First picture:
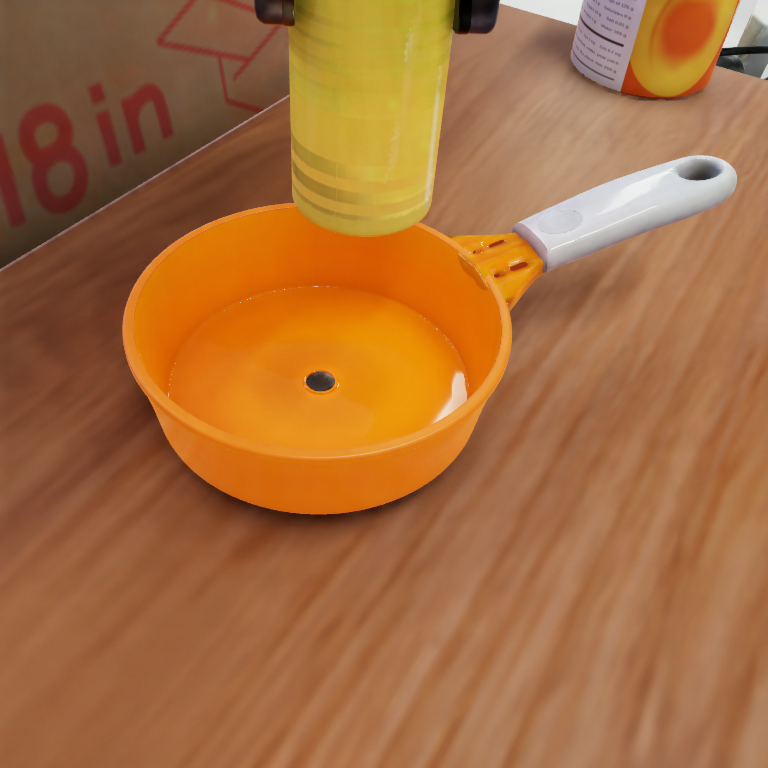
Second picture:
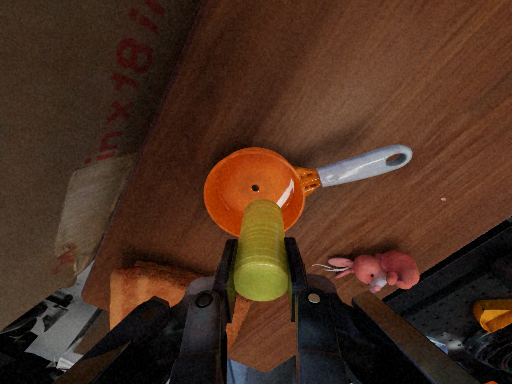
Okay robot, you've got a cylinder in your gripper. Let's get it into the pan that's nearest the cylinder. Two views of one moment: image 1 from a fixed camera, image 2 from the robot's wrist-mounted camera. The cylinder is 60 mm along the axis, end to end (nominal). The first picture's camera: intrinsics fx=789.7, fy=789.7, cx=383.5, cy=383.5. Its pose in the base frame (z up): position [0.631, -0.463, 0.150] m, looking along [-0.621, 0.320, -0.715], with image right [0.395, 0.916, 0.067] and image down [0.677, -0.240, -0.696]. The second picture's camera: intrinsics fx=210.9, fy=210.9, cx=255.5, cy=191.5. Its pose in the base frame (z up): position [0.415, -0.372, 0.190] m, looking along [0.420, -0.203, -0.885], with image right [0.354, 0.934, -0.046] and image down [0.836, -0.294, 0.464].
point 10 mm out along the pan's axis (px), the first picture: [321, 274]
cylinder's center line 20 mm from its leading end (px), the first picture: [366, 108]
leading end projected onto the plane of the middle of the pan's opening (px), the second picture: [263, 197]
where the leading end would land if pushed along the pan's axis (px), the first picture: [356, 300]
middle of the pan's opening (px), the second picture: [253, 200]
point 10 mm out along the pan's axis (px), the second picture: [253, 206]
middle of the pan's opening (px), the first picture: [321, 308]
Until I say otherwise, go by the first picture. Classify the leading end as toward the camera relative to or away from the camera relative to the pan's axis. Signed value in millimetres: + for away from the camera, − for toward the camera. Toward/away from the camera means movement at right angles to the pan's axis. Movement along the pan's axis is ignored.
+3.7
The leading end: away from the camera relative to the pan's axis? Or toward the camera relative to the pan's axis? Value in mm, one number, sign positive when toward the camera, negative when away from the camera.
-3.7
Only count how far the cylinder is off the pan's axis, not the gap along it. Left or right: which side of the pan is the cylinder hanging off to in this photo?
right
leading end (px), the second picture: [262, 215]
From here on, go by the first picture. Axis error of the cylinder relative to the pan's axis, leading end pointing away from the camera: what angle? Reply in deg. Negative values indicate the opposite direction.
+1
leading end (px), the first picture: [362, 196]
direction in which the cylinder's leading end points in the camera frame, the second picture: [0.05, -0.47, 0.88]
